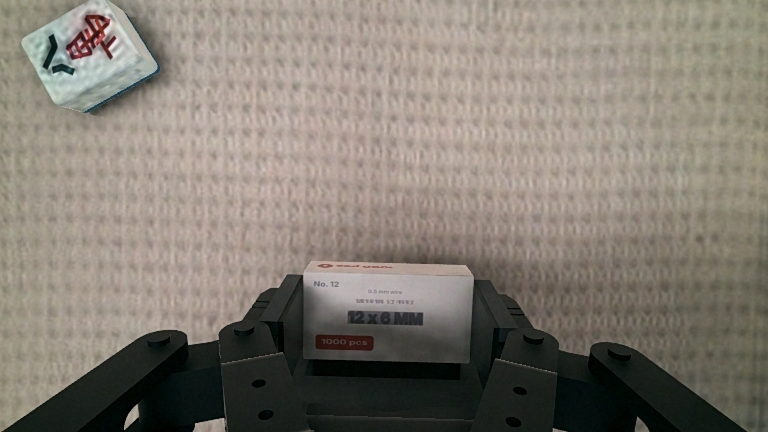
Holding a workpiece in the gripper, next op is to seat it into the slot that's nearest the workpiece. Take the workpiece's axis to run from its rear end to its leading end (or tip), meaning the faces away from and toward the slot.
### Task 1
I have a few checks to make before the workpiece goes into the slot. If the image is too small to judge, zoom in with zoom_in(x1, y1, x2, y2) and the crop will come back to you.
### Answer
zoom_in(240, 102, 570, 432)
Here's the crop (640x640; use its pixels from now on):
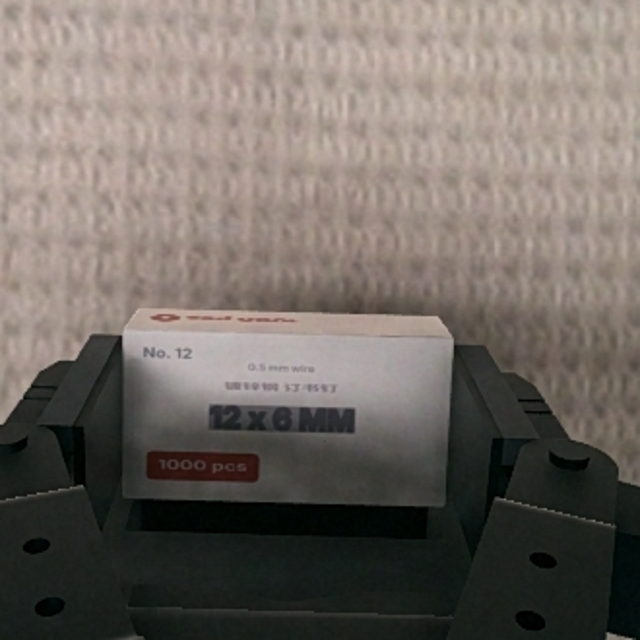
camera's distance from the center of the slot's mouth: 16.7 cm
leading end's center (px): (283, 484)
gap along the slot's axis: 7 mm

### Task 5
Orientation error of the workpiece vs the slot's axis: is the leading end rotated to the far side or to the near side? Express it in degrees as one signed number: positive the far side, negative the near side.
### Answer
-8.5

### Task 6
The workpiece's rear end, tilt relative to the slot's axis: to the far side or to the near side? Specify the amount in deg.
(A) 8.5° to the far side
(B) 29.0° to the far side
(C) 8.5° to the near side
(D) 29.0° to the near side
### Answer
A

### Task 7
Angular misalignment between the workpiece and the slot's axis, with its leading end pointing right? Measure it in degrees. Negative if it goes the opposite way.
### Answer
0.0

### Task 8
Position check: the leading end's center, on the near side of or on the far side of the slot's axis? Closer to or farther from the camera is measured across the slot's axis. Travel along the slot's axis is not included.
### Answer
near side

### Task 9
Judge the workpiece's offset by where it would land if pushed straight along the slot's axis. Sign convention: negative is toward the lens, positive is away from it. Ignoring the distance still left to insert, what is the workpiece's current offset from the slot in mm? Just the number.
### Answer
-4
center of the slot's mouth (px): (284, 507)
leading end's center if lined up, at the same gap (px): (285, 473)
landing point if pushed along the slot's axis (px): (282, 519)
